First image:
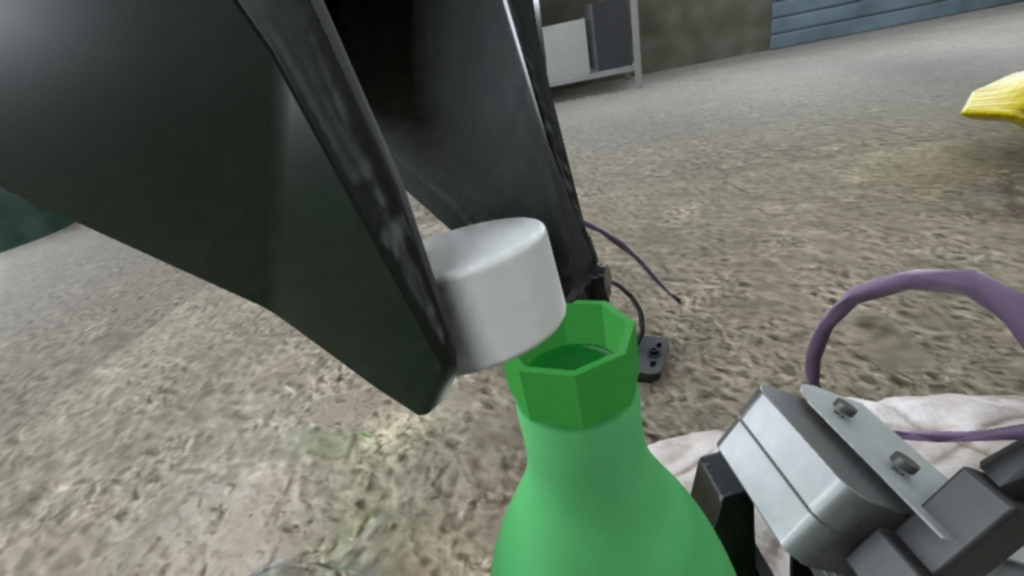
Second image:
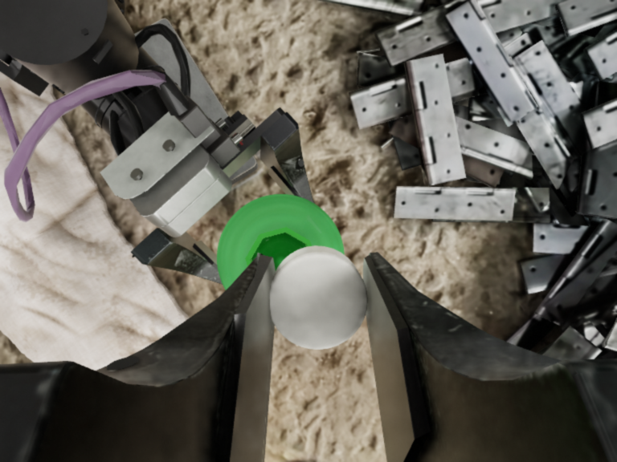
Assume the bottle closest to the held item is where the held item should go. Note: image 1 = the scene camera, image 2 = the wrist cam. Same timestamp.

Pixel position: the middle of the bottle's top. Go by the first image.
(566, 332)
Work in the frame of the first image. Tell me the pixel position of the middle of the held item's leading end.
(480, 329)
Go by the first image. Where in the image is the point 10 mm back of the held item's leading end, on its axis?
(463, 276)
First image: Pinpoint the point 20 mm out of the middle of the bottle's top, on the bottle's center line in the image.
(549, 229)
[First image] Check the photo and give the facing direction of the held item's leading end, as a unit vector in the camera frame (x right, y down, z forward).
[0.27, 0.90, 0.33]
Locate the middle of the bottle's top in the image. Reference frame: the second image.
(281, 262)
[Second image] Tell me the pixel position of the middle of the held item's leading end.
(316, 290)
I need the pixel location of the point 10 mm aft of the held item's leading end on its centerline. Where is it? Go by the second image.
(317, 297)
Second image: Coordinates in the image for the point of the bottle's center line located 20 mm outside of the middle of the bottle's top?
(281, 264)
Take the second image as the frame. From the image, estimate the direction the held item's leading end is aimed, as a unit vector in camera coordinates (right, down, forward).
[-0.01, -0.10, 0.99]
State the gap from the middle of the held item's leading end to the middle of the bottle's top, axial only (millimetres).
5.9
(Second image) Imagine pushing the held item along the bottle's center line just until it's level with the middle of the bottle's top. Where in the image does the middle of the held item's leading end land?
(315, 288)
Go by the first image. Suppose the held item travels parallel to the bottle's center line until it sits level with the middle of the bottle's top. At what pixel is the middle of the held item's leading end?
(488, 357)
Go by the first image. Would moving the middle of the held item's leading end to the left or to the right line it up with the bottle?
Right
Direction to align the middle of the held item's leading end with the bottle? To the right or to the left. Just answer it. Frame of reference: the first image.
Right
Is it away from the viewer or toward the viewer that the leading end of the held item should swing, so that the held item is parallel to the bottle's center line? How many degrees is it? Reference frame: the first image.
8 degrees away
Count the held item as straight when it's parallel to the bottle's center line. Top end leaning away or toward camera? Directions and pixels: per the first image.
away
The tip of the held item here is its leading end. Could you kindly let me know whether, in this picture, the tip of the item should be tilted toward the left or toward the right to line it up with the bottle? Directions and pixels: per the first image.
The tip should be tilted toward the left.
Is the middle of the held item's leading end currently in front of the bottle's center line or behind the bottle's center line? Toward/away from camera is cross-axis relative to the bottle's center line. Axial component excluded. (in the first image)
In front
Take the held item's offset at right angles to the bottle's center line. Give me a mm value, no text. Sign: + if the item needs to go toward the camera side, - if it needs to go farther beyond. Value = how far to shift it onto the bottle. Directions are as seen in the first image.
-2.5
